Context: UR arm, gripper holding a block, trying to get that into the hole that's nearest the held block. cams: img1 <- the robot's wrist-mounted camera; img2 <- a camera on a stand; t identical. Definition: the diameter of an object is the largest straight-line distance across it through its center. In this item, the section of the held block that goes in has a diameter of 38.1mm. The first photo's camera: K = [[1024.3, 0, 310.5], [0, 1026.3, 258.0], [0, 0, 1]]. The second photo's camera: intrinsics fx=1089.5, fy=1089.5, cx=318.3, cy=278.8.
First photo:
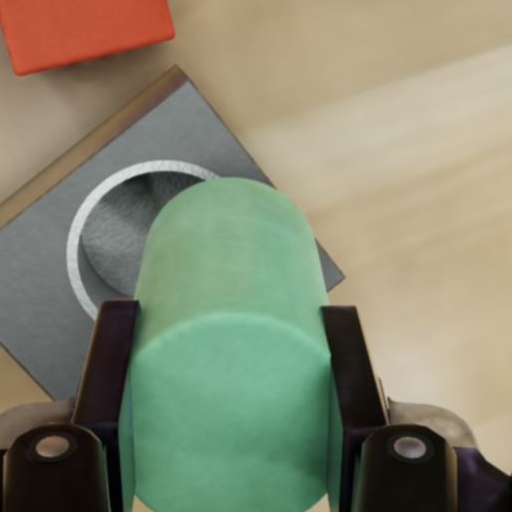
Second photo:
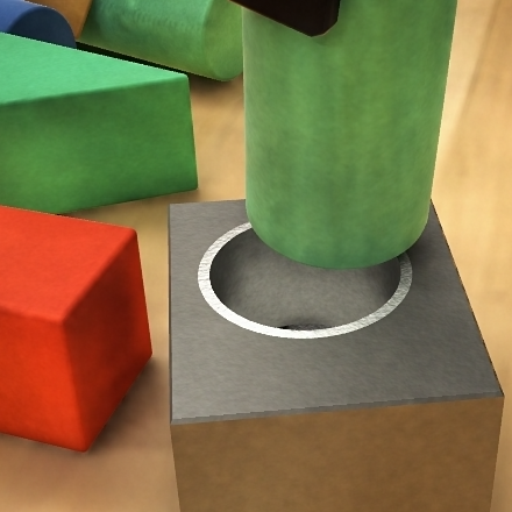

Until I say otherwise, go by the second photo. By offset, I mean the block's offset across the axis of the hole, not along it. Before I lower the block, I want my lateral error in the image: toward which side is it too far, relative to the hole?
The right.
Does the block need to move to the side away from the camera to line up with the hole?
No
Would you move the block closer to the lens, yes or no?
Yes
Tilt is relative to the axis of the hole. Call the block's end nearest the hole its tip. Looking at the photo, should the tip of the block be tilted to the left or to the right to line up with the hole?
To the right.
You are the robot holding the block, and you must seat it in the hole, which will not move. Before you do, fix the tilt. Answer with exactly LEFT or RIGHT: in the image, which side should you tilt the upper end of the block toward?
LEFT
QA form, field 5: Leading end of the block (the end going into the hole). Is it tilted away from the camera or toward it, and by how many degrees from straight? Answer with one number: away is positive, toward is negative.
9°
